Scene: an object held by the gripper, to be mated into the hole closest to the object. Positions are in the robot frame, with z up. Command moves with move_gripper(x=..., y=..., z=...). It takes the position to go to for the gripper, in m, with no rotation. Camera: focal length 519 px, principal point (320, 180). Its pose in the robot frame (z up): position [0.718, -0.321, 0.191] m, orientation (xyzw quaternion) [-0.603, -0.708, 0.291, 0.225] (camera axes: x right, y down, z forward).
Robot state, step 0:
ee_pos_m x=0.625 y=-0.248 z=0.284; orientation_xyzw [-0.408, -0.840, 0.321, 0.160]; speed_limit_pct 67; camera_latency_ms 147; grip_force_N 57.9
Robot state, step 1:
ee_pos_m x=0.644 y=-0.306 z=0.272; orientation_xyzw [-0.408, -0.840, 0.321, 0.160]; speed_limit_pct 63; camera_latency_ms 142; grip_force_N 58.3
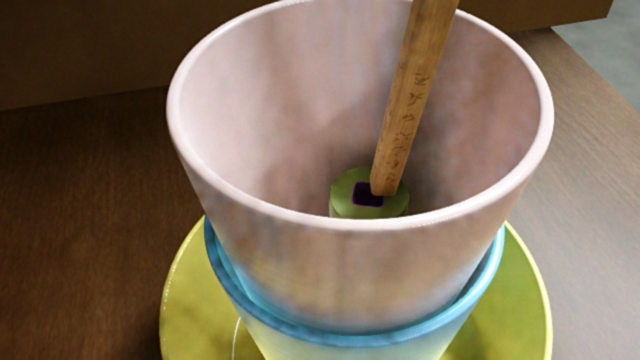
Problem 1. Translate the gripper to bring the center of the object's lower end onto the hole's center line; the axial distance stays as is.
move_gripper(x=0.646, y=-0.309, z=0.272)
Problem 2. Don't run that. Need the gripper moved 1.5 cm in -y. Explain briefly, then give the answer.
Now at x=0.644 y=-0.306 z=0.272
Move by x=0.000 y=-0.015 z=0.000
x: 0.644 + 0.000 = 0.644
y: -0.306 - 0.015 = -0.321
z: 0.272 + 0.000 = 0.272
Final answer: move_gripper(x=0.644, y=-0.321, z=0.272)
